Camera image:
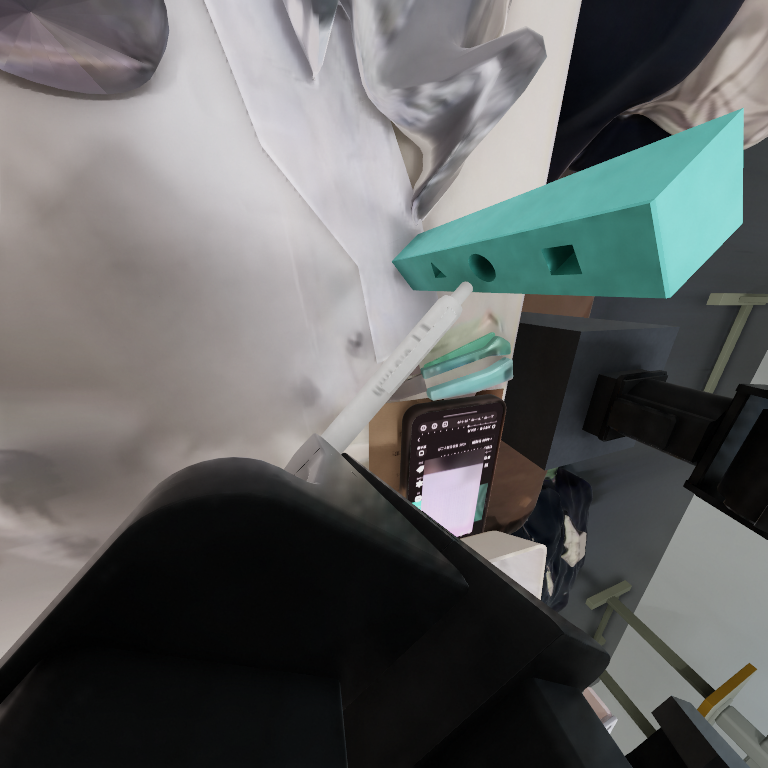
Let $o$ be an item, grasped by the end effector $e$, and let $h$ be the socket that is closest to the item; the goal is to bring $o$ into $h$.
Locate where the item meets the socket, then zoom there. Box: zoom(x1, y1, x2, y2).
zoom(380, 220, 530, 370)
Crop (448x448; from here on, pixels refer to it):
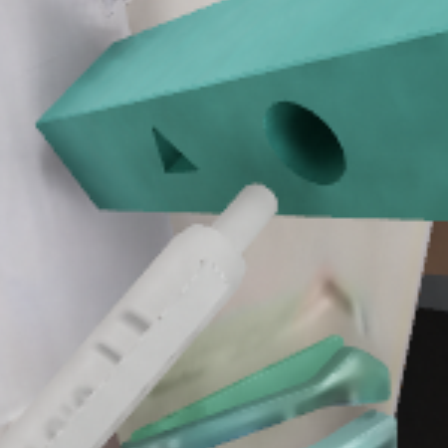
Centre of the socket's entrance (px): (303, 144)
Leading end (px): (264, 195)
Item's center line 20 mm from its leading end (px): (160, 315)
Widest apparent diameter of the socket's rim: 102 px
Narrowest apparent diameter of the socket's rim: 58 px
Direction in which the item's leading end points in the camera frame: [0.65, -0.76, 0.01]
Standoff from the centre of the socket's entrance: 3.4 mm
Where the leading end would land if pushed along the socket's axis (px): (283, 176)
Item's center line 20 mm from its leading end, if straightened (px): (153, 310)
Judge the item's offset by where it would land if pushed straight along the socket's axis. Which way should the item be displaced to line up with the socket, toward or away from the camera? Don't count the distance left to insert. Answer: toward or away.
toward
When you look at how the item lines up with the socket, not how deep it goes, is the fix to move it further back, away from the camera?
No
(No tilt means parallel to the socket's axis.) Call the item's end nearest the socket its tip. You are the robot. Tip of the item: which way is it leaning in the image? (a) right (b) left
b
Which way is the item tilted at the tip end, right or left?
Left
